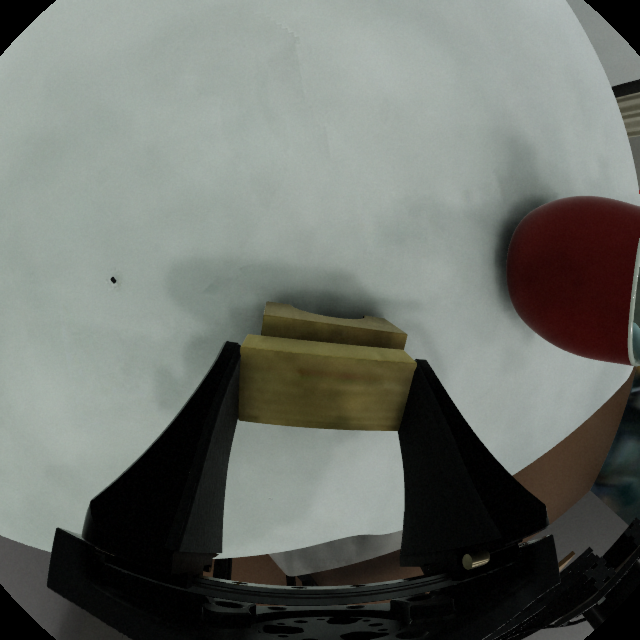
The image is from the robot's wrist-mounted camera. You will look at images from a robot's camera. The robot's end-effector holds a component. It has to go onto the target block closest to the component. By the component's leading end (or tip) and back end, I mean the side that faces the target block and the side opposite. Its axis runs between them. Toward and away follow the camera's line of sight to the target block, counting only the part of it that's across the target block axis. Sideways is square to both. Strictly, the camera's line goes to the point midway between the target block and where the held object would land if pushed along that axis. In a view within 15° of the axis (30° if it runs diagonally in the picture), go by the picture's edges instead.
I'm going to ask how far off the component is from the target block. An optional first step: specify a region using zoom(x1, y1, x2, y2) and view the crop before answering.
zoom(170, 210, 450, 490)
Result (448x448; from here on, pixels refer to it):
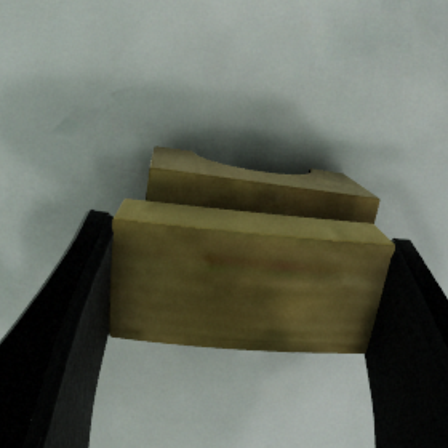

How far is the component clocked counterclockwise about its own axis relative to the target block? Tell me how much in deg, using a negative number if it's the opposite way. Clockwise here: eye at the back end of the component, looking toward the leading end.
3

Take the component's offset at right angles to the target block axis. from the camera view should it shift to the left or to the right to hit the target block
to the right

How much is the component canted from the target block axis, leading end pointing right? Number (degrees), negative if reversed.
3

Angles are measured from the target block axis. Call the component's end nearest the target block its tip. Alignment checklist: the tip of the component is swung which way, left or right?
right

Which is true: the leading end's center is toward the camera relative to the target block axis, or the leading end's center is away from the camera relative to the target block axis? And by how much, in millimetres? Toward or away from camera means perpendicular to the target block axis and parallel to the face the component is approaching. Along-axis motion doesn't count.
Away, 2.7 mm

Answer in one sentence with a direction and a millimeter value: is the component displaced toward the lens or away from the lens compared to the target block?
It is displaced 2.7 mm away from the lens.

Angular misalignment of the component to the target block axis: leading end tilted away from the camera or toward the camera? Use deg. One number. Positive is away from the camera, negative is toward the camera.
2

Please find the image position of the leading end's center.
(245, 267)

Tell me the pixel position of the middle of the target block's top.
(261, 239)

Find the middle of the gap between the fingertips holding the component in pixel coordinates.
(251, 252)

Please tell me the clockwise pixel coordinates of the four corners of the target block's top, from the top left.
(148, 165), (382, 198), (355, 298), (135, 279)

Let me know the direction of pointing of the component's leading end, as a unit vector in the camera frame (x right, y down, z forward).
[-0.08, -0.24, 0.97]

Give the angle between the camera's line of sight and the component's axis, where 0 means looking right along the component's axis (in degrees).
26°

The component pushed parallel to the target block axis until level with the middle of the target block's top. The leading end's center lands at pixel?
(242, 258)

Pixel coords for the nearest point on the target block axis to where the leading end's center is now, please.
(266, 248)
